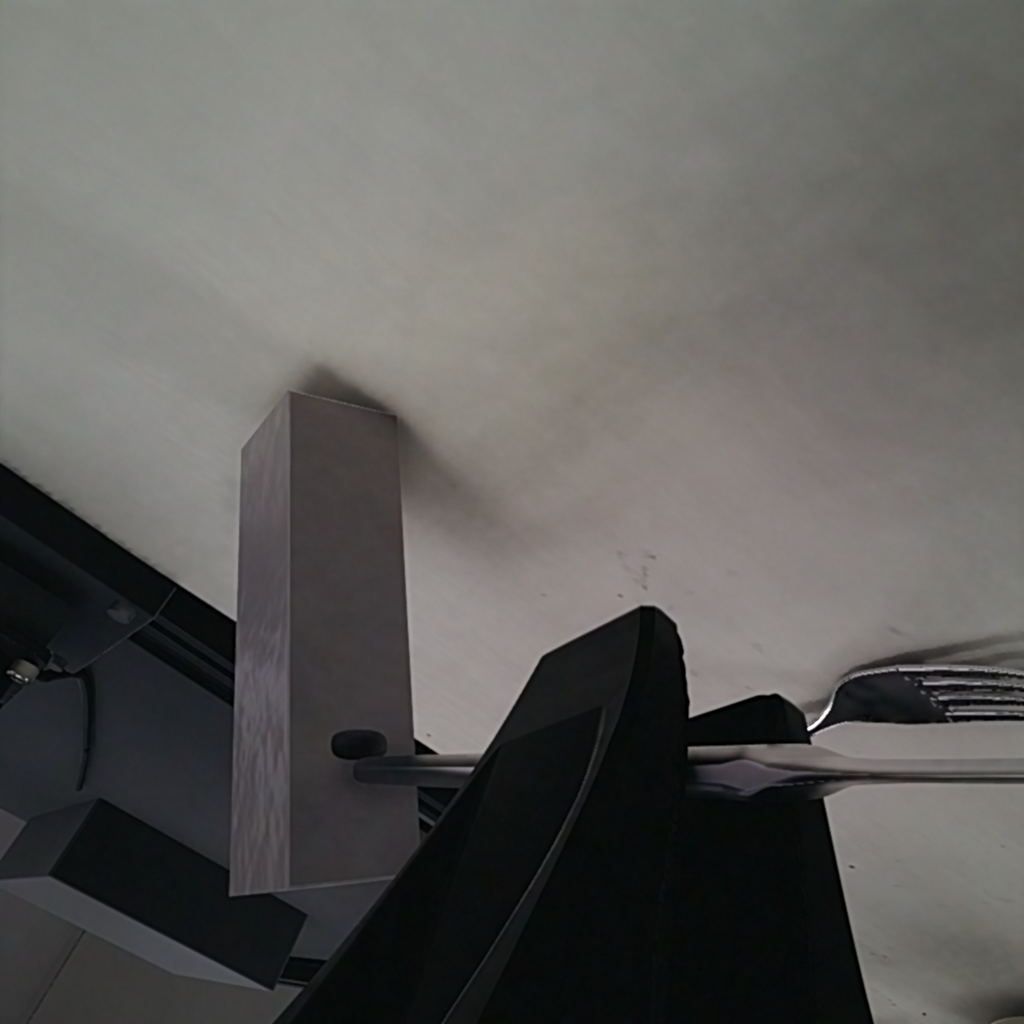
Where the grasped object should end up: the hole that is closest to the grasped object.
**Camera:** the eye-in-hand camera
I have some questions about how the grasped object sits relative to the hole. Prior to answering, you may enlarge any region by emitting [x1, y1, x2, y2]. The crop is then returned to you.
[230, 670, 440, 880]
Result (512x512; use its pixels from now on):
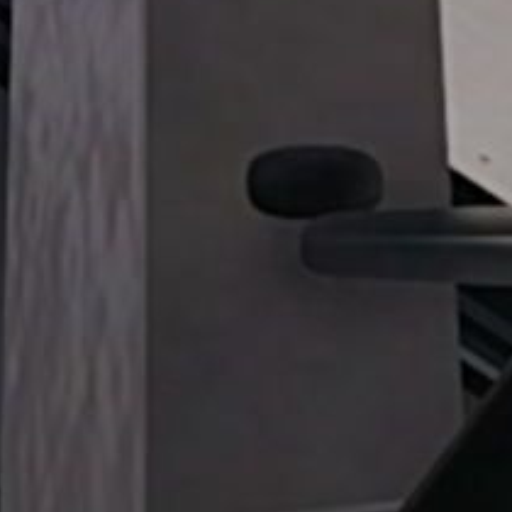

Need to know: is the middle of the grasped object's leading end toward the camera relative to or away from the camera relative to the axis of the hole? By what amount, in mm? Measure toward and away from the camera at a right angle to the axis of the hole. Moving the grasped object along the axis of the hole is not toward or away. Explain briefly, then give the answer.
Leading end at (350, 243), hole at (316, 182)
Gap along the axis ≈ 4.0 mm
Pushed straight in, it lands at (327, 251)
Its miss has a component of 8.7 px toward the camera
Scale that way ≈ 11.2 px/mm
Offset = 8.7 / 11.2 = 0.8 mm
=> toward, 0.8 mm

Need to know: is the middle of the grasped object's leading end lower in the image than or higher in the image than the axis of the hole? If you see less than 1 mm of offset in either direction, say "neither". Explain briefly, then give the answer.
Leading end at (350, 243), hole at (316, 182)
Gap along the axis ≈ 4.0 mm
Pushed straight in, it lands at (327, 251)
Its miss has a component of 69.0 px down in the image
Scale that way ≈ 12.44 px/mm
Offset = 69.0 / 12.44 = 5.5 mm
=> lower

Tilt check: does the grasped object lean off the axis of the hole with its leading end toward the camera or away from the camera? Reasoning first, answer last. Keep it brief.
Leading end at (350, 243)
20 mm back along its center line: (441, 242)
If it were straight, that would be at (472, 202)
The difference has a component of 38.9 px toward the camera
At about 12.12 px/mm, that's 38.9 / 12.12 = 3.2 mm
Its back end leans asin(3.2 / 20) = 9° that way, so its leading end points away from the camera
=> away

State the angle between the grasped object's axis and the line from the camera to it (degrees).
19°
